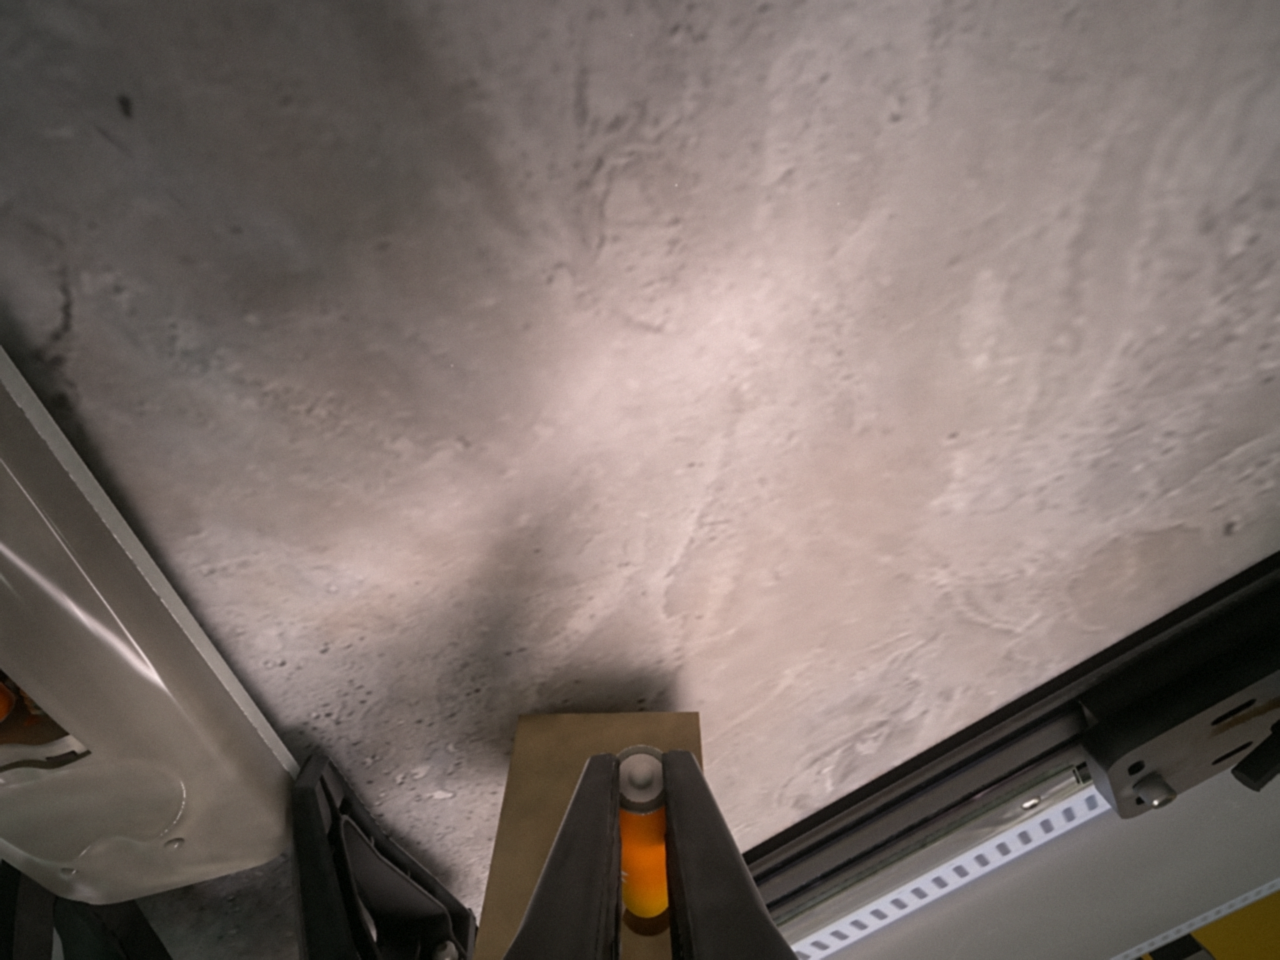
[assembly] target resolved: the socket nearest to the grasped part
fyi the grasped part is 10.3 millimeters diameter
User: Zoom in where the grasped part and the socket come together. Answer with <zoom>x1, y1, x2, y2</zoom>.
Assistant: <zoom>550, 740, 770, 960</zoom>
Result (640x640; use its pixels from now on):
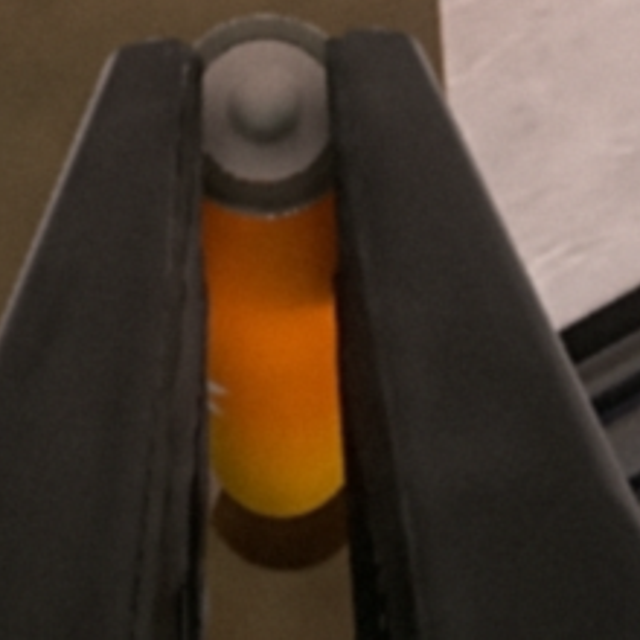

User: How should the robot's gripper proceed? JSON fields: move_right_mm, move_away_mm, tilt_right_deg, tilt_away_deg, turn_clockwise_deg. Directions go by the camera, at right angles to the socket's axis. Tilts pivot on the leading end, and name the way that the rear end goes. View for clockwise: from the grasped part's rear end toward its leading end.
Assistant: {"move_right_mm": 0.1, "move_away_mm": -0.5, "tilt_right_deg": -1, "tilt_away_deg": 3, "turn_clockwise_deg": 0}
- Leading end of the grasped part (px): (281, 429)
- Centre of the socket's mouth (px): (286, 465)
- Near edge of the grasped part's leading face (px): (289, 521)
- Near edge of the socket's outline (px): (295, 570)
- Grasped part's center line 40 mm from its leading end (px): (266, 137)
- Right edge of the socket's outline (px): (375, 455)
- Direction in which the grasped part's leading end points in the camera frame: [0.03, 0.78, 0.62]

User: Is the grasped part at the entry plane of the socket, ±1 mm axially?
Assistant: No
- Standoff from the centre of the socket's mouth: 4.3 mm
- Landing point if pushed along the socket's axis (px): (284, 457)
